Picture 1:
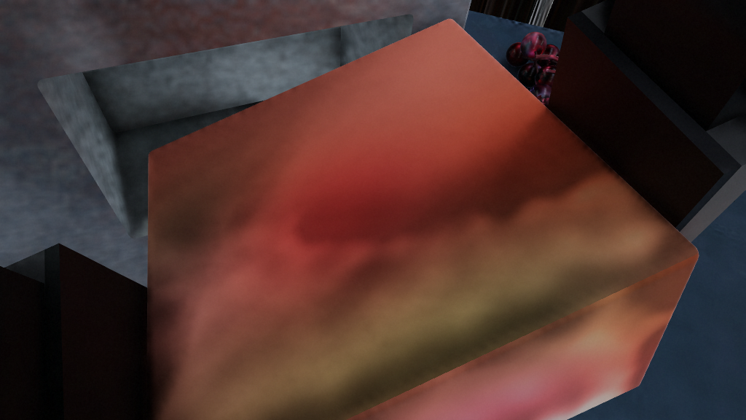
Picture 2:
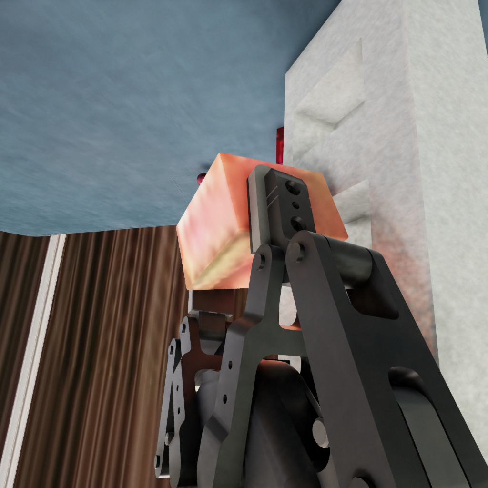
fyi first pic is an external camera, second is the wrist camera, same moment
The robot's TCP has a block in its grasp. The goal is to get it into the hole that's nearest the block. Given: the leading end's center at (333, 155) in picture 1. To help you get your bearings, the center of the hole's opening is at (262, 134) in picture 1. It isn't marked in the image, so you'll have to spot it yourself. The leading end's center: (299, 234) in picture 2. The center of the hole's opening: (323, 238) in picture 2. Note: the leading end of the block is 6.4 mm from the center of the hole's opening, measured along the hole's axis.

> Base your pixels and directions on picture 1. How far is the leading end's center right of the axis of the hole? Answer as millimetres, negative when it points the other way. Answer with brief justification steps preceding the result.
Leading end at (333, 155), hole at (262, 134)
Gap along the axis ≈ 6.4 mm
Pushed straight in, it lands at (322, 135)
Its miss has a component of 53.6 px right
Scale that way ≈ 4.95 px/mm
Offset = 53.6 / 4.95 = 10.8 mm
Answer: 10.8
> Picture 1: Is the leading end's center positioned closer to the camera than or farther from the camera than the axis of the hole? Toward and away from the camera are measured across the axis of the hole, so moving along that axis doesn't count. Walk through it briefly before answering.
Picture 1: leading end at (333, 155), hole at (262, 134)
Picture 2: leading end at (299, 234), hole at (323, 238)
Let g be the gap along the axis, d the offset away from picture 1's camera, and s the offset to the right in picture 1
s ≈ 10.8 mm
In picture 1 it looks 8.9 mm out along the axis: 0.7 g + 0.72 d - 0.06 s = 8.9
In picture 2 it looks 0.4 mm across the axis (down is positive): -0.81 d + 0.58 s = 0.4
Solving: g = 6.2 mm, d = 7.2 mm
Answer: farther
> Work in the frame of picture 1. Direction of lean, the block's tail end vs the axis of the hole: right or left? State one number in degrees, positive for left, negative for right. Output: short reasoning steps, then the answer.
Leading end at (333, 155)
50 mm back along its center line: (432, 381)
If it were straight, that would be at (460, 389)
The difference has a component of 24.1 px left
At about 7.28 px/mm, that's 24.1 / 7.28 = 3.3 mm
Its tail end leans asin(3.3 / 50) = 4° that way, so its leading end points right
Answer: 4
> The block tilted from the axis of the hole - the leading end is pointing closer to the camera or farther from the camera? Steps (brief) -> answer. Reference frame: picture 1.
If it were straight, the block would be seen about 50° from end-on
It's seen about 39° from end-on
Its tail end leans 50 - 39 = 11° closer to the camera, so its leading end points farther from the camera
Answer: farther
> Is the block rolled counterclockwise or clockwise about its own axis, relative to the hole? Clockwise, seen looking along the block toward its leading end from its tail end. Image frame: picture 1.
counterclockwise
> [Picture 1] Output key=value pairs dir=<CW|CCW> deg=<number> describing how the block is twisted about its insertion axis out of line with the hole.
dir=CCW deg=17
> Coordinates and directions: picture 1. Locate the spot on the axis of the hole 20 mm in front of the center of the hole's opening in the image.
(295, 211)
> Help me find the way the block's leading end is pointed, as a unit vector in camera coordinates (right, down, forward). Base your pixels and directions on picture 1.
[-0.31, -0.66, 0.68]
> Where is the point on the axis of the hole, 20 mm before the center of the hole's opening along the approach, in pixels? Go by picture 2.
(289, 232)
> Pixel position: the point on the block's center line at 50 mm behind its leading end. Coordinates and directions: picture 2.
(214, 230)
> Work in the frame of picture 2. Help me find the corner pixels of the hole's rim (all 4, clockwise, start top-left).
(291, 217), (368, 178), (373, 270), (290, 284)
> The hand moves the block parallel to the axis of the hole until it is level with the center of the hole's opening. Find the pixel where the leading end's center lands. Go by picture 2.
(309, 236)
